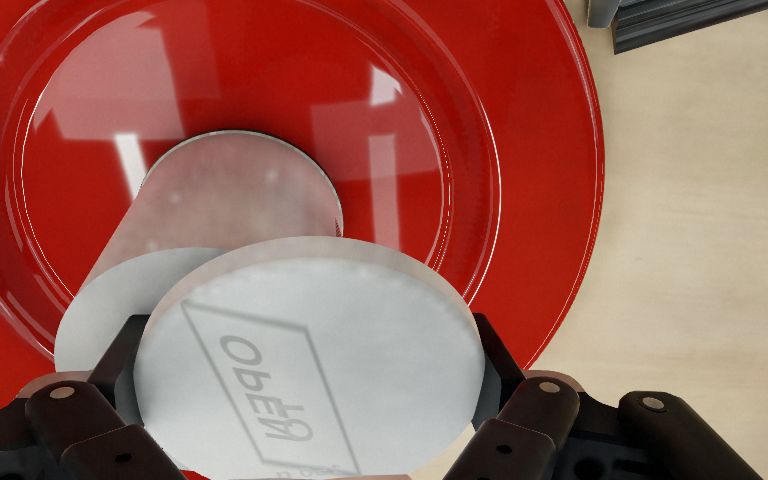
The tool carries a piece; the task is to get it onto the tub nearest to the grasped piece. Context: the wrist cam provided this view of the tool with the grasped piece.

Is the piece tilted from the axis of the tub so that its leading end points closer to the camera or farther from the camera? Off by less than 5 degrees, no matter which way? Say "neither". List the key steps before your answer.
Leading end at (315, 370)
10 mm back along its center line: (315, 404)
If it were straight, that would be at (315, 400)
The difference has a component of 4.1 px farther from the camera
At about 3.39 px/mm, that's 4.1 / 3.39 = 1.2 mm
Its rear end leans asin(1.2 / 10) = 7° that way, so its leading end points closer to the camera
Answer: Closer
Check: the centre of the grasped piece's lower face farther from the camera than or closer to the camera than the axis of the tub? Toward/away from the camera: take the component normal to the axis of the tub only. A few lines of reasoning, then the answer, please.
Leading end at (315, 370), tub at (208, 372)
Gap along the axis ≈ 11.2 mm
Pushed straight on, it lands at (314, 341)
Its miss has a component of 37.7 px closer to the camera
Scale that way ≈ 3.1 px/mm
Offset = 37.7 / 3.1 = 12.2 mm
Answer: Closer
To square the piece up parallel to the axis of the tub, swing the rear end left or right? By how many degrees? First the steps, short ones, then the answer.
Leading end at (315, 370)
10 mm back along its center line: (315, 404)
If it were straight, that would be at (315, 400)
The difference has a component of 0.6 px right
At about 4.45 px/mm, that's 0.6 / 4.45 = 0.1 mm
Its rear end leans asin(0.1 / 10) = 1° that way, so its leading end points left
Answer: 1 degree left
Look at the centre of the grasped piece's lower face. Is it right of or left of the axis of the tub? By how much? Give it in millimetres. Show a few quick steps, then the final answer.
Leading end at (315, 370), tub at (208, 372)
Gap along the axis ≈ 11.2 mm
Pushed straight on, it lands at (314, 341)
Its miss has a component of 102.6 px right
Scale that way ≈ 3.99 px/mm
Offset = 102.6 / 3.99 = 25.7 mm
Answer: 25.7 mm right
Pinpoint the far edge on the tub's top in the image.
(203, 473)
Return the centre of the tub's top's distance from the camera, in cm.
16.9 cm
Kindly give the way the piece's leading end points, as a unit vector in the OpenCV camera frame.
[-0.10, -0.58, 0.81]
